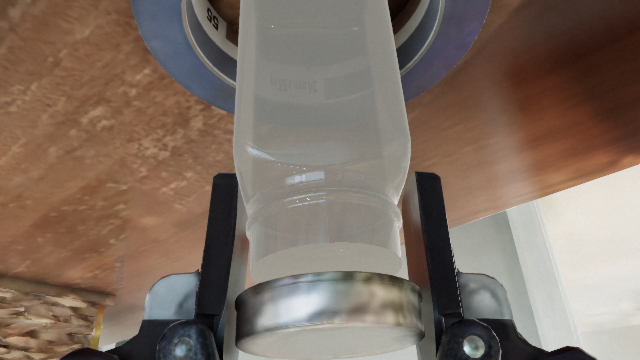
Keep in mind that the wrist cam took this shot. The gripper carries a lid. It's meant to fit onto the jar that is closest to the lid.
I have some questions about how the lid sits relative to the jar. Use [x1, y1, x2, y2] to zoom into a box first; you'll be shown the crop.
[210, 80, 490, 360]
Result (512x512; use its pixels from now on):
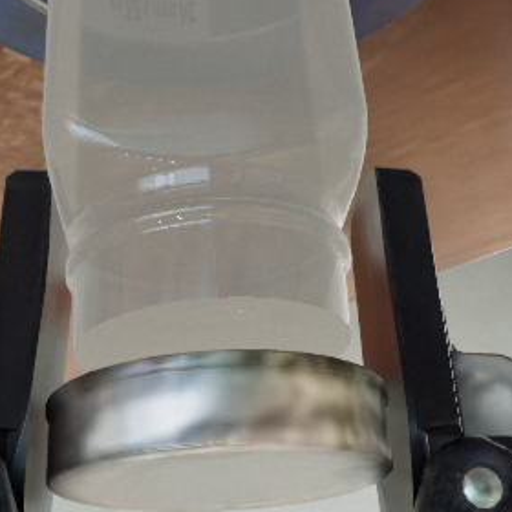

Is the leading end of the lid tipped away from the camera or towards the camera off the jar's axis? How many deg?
0 degrees

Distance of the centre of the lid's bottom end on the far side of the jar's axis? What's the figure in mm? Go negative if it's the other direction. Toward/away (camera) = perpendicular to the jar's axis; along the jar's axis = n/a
+6.1

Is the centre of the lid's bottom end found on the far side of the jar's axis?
Yes

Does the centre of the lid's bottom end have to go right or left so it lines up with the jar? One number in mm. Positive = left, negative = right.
+0.1

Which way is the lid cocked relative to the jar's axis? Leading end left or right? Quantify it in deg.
0 degrees
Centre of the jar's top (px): (212, 351)
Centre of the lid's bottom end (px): (216, 402)
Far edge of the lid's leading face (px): (218, 441)
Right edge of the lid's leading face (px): (385, 394)
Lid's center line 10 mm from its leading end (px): (219, 479)
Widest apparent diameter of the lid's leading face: 341 px
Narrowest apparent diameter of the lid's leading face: 95 px
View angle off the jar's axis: 72 degrees
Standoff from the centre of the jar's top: 5.0 mm
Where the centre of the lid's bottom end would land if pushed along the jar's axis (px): (214, 366)
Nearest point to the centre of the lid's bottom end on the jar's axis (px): (214, 389)
